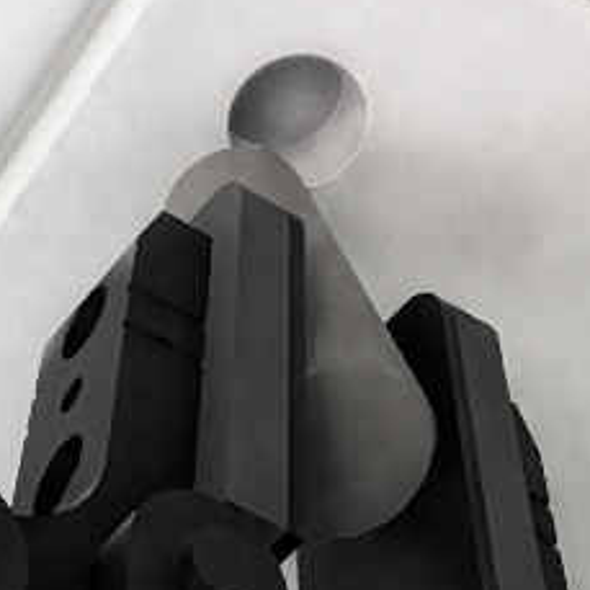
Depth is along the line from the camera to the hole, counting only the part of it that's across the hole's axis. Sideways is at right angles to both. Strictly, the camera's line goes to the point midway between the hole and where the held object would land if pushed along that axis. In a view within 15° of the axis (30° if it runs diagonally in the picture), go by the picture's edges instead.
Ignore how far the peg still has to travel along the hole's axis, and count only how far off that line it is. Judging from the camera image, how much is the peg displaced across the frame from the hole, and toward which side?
11 mm toward the left
